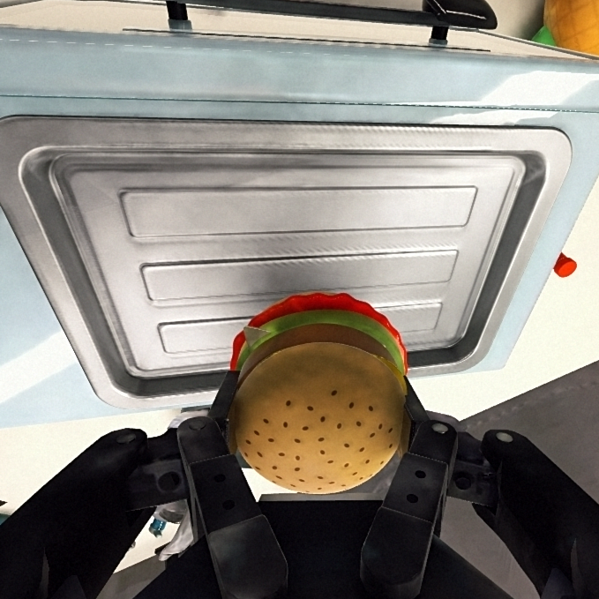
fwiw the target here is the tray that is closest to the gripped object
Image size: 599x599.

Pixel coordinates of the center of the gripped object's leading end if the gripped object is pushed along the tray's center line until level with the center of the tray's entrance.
(309, 319)
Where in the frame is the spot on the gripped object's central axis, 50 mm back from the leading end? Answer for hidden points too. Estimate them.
(317, 432)
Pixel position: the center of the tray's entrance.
(314, 288)
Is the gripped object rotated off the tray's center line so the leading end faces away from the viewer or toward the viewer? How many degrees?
Away, 12°
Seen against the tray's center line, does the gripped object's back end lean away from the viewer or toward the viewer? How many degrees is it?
Toward, 12°
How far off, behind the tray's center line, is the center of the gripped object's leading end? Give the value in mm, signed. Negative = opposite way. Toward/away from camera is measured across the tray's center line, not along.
19.1
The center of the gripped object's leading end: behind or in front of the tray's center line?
Behind
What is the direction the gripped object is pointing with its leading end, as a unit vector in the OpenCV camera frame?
[-0.05, -0.52, 0.85]
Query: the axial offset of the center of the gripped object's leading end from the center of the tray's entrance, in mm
25.0 mm
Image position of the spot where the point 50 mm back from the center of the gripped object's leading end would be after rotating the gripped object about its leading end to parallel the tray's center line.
(338, 445)
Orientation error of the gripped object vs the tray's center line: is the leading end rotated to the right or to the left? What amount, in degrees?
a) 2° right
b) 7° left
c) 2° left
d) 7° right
d
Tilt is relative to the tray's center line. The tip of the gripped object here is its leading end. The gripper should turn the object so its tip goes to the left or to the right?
So the tip goes to the left.
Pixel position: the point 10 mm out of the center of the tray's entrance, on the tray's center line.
(318, 300)
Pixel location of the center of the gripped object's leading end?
(317, 353)
